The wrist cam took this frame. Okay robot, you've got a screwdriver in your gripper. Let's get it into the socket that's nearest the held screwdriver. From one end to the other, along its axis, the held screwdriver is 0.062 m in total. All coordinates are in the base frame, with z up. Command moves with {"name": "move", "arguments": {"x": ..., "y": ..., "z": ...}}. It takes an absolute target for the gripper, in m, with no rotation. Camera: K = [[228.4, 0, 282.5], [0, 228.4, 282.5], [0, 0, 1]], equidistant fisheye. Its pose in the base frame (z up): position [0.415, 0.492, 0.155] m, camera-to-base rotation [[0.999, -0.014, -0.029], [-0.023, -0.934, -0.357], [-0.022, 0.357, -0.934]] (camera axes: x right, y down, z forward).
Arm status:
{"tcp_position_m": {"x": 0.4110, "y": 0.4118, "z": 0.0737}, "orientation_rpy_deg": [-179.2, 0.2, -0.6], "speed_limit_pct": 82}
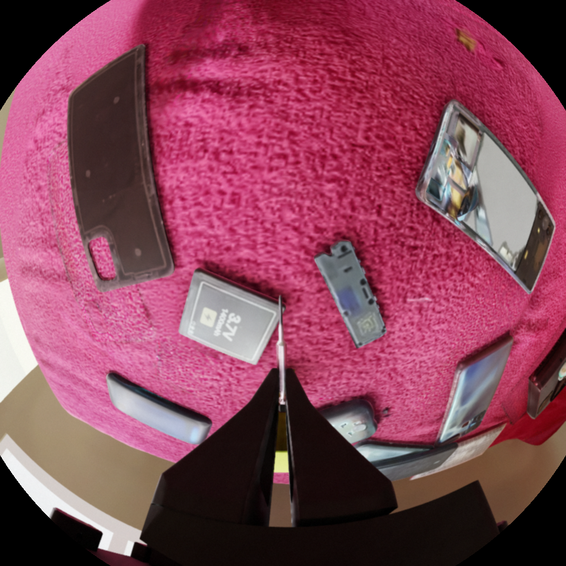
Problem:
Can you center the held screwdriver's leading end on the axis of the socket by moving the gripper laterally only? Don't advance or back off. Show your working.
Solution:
Now at {"x": 0.4110, "y": 0.4118, "z": 0.0737}
Move by {"x": -0.0004, "y": 0.0000, "z": -0.0025}
x: 0.4110 - 0.0004 = 0.4106
y: 0.4118 + 0.0000 = 0.4118
z: 0.0737 - 0.0025 = 0.0712
Answer: {"name": "move", "arguments": {"x": 0.4106, "y": 0.4118, "z": 0.0712}}

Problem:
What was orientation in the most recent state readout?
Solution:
[-179.2, 0.2, -0.6]
